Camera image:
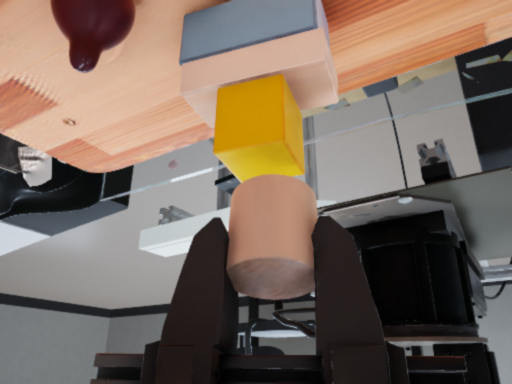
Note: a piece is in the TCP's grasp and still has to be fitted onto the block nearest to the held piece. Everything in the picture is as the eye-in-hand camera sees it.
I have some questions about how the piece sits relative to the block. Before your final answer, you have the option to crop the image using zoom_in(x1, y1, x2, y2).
zoom_in(140, 60, 450, 370)
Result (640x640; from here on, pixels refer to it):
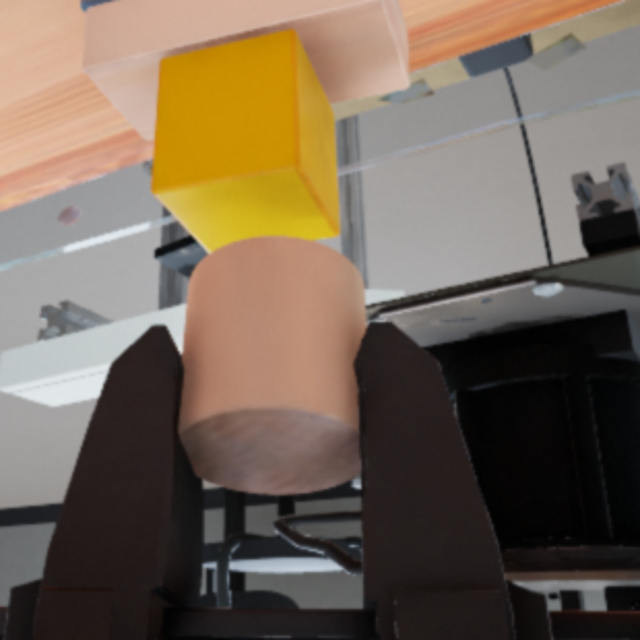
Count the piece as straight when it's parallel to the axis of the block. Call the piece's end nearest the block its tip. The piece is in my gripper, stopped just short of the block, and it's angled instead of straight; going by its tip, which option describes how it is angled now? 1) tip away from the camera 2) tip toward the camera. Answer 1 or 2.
1
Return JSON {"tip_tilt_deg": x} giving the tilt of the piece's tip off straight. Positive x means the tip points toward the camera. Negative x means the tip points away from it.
{"tip_tilt_deg": -14}
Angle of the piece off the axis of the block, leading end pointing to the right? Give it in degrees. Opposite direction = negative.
2
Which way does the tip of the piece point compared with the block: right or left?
Right
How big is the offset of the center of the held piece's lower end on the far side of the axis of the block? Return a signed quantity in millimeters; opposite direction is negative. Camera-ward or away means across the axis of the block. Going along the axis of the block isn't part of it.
-11.4
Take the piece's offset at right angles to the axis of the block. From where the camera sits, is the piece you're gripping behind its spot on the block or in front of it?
In front
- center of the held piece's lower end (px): (276, 289)
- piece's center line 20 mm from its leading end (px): (273, 394)
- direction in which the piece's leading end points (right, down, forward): [0.04, -0.79, 0.61]
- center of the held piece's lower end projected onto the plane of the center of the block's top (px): (274, 187)
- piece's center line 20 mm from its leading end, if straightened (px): (277, 407)
